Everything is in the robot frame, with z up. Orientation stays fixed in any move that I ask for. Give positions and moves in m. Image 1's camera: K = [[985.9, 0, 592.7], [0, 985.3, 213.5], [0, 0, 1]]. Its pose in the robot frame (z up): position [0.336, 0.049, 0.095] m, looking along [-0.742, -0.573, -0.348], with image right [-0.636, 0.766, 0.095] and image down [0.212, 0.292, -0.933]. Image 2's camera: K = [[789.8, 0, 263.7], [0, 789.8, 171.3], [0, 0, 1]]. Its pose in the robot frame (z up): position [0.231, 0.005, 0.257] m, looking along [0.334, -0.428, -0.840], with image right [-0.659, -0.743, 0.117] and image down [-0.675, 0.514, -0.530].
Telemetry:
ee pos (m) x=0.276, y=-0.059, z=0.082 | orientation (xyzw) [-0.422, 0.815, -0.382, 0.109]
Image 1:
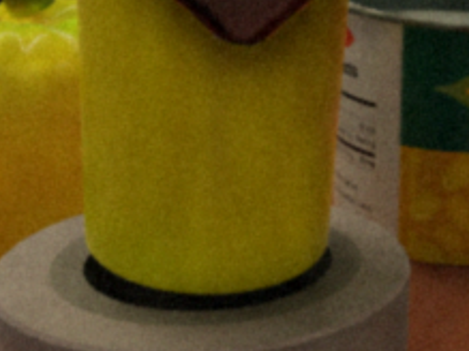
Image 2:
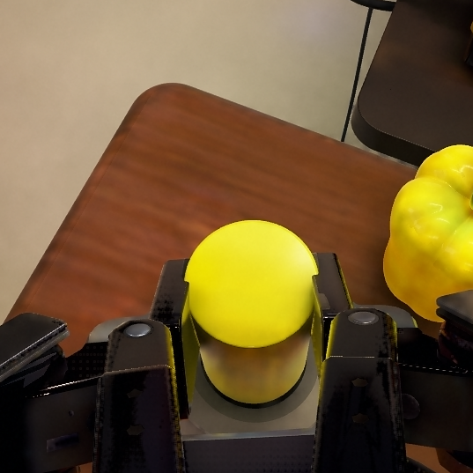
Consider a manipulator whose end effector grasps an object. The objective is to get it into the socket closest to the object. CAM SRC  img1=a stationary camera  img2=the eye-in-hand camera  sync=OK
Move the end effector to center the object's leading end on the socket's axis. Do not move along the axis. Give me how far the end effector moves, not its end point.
x=0.000, y=0.000, z=0.000
